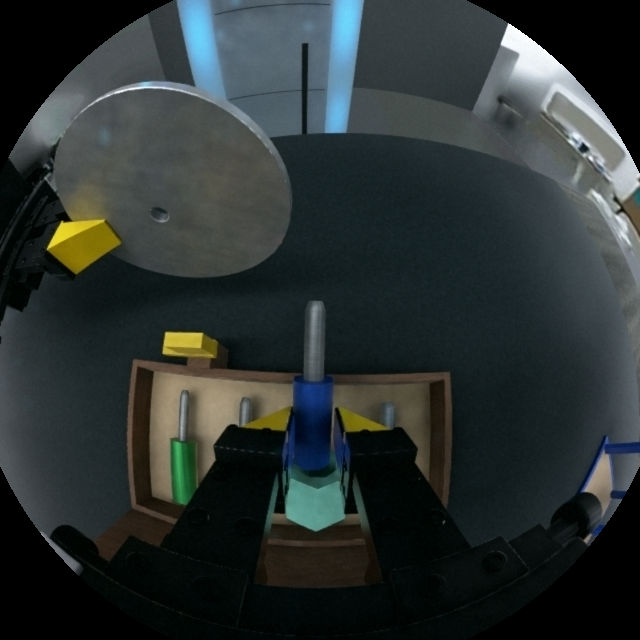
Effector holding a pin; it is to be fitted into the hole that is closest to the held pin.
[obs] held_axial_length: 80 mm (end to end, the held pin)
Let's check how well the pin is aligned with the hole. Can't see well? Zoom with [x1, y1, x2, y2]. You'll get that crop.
[200, 310, 390, 500]
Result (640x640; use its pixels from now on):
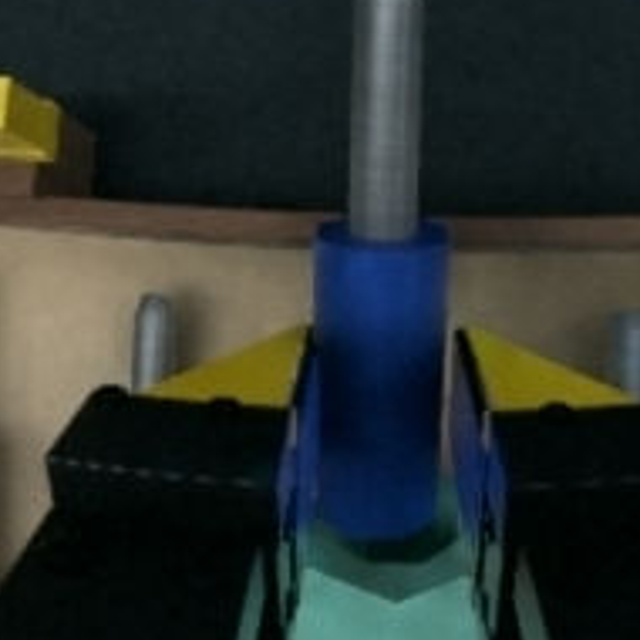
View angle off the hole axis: 50 deg

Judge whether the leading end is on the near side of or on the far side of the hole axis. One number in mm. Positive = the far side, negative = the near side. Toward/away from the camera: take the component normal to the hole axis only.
0.6
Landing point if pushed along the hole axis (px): (375, 519)
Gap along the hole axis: 3.0 mm

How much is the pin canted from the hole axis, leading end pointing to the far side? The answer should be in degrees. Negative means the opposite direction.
-3
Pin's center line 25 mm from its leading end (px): (379, 364)
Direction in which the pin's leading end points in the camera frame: [-0.03, 1.00, 0.04]
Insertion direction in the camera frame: [-0.03, 1.00, 0.09]
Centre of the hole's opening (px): (394, 522)
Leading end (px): (376, 505)
